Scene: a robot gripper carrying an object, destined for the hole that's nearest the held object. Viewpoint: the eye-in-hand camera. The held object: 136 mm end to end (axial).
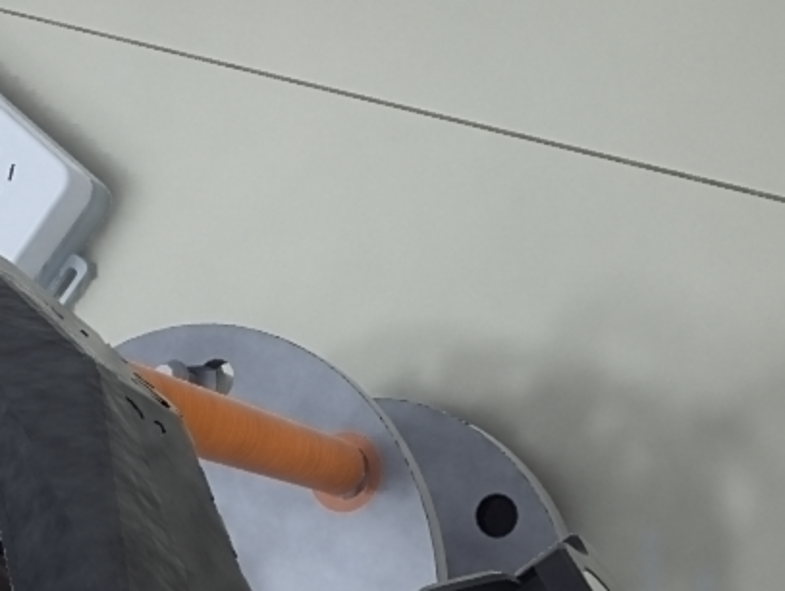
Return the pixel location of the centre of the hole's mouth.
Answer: (344, 471)

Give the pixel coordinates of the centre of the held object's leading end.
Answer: (346, 470)

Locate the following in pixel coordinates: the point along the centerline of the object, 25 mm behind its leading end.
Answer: (293, 452)

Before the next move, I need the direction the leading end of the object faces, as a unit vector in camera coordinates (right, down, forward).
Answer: [0.48, 0.23, 0.85]

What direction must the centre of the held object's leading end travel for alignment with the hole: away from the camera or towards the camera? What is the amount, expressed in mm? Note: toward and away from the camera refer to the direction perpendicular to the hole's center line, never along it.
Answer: 3 mm away

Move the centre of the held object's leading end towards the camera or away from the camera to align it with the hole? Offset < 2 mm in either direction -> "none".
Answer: Away

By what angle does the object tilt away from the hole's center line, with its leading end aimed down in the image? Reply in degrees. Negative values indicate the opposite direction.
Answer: 1

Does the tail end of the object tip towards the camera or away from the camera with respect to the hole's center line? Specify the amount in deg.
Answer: 0°
